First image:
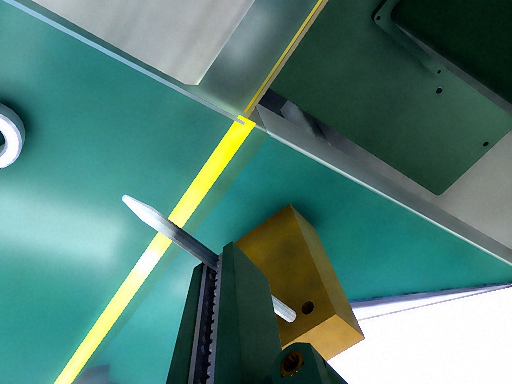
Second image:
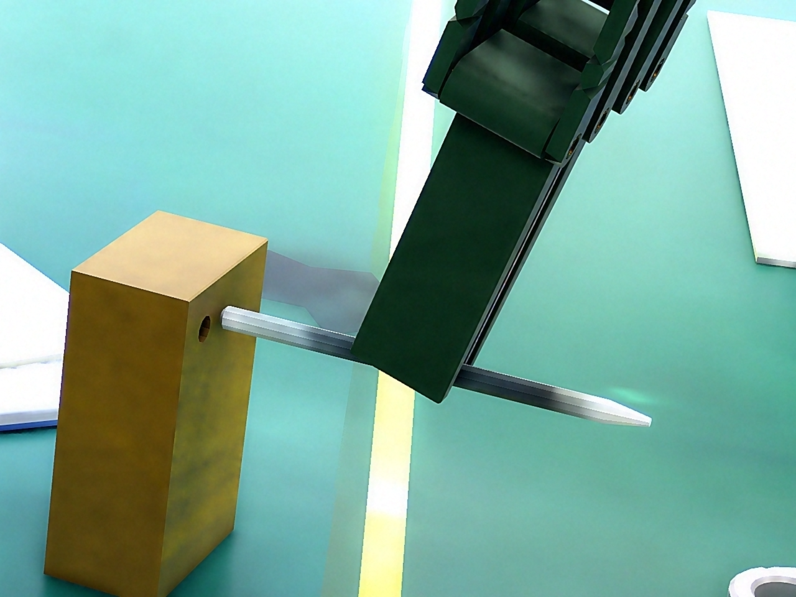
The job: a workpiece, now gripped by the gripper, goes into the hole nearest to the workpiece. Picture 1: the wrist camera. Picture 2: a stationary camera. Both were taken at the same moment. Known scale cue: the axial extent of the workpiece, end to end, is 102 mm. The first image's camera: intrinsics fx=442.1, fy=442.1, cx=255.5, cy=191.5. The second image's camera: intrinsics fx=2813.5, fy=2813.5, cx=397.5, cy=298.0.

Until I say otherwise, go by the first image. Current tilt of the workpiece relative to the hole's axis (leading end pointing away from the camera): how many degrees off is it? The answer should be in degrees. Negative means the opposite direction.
1
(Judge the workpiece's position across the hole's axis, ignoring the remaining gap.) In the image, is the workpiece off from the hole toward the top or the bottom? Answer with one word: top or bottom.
bottom
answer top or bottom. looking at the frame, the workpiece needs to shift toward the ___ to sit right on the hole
top
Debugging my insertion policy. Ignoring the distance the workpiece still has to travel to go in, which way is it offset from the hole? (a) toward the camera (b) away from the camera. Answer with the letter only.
b
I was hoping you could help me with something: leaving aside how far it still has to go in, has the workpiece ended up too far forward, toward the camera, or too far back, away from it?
back
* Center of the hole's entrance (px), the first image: (307, 307)
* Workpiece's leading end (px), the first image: (292, 317)
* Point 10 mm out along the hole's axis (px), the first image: (295, 298)
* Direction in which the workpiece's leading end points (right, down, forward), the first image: [0.58, 0.55, 0.61]
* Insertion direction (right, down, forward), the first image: [0.59, 0.56, 0.59]
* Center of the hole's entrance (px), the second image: (204, 329)
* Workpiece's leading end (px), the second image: (222, 316)
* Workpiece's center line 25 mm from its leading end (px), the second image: (323, 341)
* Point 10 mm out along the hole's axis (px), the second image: (245, 340)
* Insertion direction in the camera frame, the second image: [-0.93, -0.24, 0.27]
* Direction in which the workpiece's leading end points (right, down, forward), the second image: [-0.93, -0.23, 0.29]
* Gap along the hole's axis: 1 mm
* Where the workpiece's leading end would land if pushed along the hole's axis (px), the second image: (219, 315)
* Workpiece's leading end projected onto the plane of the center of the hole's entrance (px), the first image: (293, 317)
